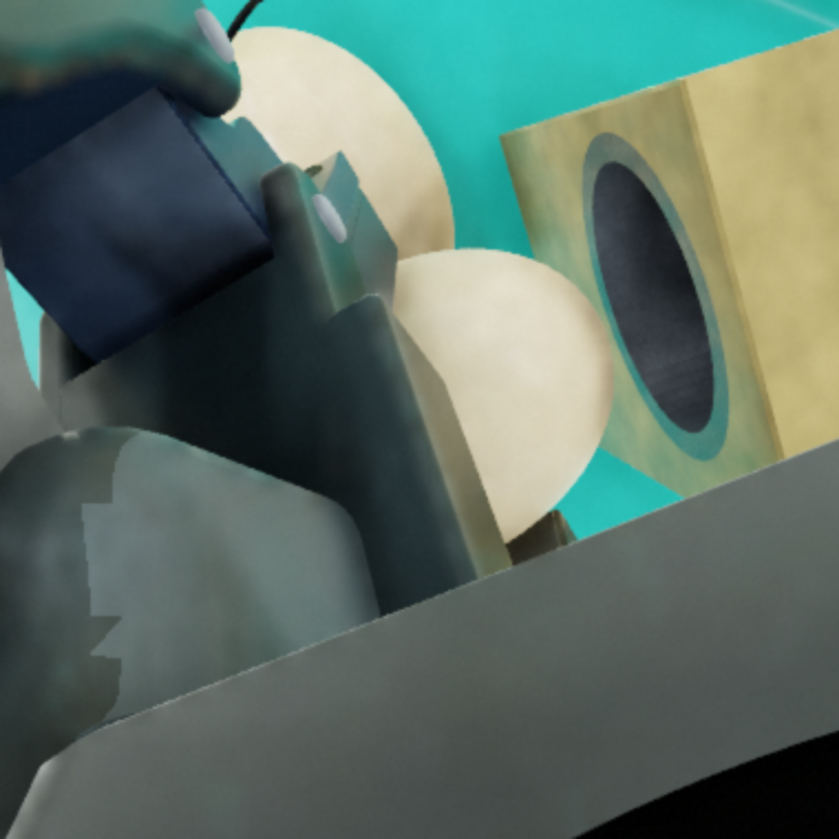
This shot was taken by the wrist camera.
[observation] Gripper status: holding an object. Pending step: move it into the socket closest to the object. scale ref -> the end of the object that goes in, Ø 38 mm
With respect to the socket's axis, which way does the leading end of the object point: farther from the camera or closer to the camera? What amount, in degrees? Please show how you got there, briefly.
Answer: If it were straight, the object would be seen about 75° from end-on
It's seen about 78° from end-on
Its tail end leans 78 - 75 = 3° farther from the camera, so its leading end points closer to the camera
Final answer: 3° closer

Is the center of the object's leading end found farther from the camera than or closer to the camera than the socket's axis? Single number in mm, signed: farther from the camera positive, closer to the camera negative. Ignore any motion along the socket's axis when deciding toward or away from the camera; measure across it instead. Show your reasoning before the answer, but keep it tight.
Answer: Leading end at [594, 313], socket at [648, 299]
Gap along the axis ≈ 10.8 mm
Pushed straight in, it lands at [665, 289]
Its miss has a component of 18.4 px closer to the camera
Scale that way ≈ 2.12 px/mm
Offset = 18.4 / 2.12 = 8.7 mm
Final answer: -8.7
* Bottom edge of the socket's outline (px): [693, 433]
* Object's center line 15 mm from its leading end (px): [504, 367]
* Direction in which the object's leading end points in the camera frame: [0.86, -0.51, 0.05]
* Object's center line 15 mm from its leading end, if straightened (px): [495, 346]
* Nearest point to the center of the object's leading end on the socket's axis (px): [581, 321]
